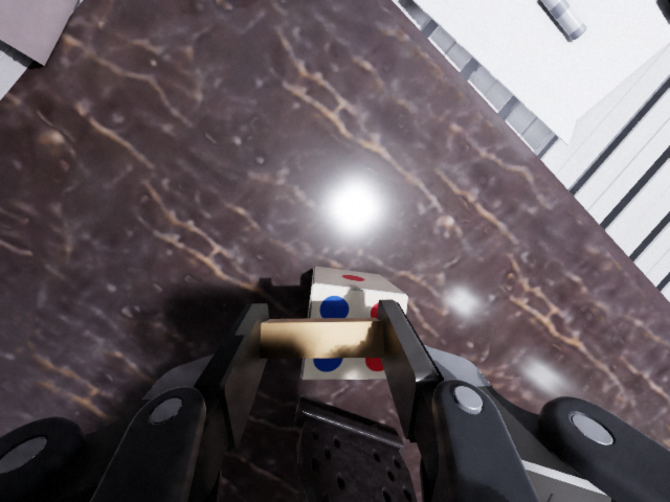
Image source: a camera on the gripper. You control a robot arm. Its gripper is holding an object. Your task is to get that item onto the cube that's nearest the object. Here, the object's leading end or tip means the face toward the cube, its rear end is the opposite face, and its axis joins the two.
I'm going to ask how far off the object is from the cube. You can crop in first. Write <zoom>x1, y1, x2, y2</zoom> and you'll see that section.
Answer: <zoom>210, 150, 500, 440</zoom>
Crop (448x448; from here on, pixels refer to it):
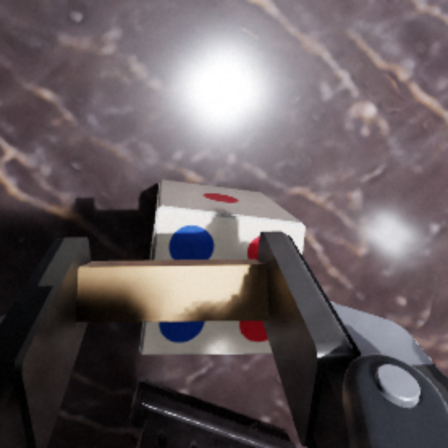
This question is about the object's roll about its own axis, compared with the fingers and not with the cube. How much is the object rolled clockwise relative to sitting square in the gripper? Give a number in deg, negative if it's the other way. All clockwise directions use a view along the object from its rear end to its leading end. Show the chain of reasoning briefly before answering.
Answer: Across its leading end, its midline runs from [85, 285] to [256, 282]
Square in the fingers, that would run from [85, 286] to [256, 281]
So it's rolled about 1° clockwise
Final answer: +1
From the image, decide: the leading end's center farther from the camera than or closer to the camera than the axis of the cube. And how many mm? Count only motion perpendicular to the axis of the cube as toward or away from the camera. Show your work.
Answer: Leading end at [173, 283], cube at [223, 286]
Gap along the axis ≈ 25.7 mm
Pushed straight on, it lands at [171, 248]
Its miss has a component of 49.5 px closer to the camera
Scale that way ≈ 2.68 px/mm
Offset = 49.5 / 2.68 = 18.5 mm
Final answer: 18.5 mm closer
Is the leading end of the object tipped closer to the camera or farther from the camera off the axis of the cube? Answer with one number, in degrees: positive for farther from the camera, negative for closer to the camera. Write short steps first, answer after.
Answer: Leading end at [173, 283]
10 mm back along its center line: [174, 290]
If it were straight, that would be at [174, 303]
The difference has a component of 11.6 px closer to the camera
At about 3.86 px/mm, that's 11.6 / 3.86 = 3.0 mm
Its rear end leans asin(3.0 / 10) = 17° that way, so its leading end points farther from the camera
Final answer: +17
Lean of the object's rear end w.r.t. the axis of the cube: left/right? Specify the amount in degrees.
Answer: 4 degrees right
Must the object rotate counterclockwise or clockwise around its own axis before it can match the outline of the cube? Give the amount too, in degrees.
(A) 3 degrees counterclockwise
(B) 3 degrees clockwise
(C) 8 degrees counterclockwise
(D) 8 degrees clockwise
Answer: B
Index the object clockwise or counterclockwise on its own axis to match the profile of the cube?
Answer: clockwise
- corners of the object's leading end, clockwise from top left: [86, 261], [255, 259], [257, 306], [83, 310]
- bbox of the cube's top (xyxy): [140, 208, 307, 358]
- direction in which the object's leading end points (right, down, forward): [-0.08, 0.21, 0.97]
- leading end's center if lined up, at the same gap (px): [239, 330]
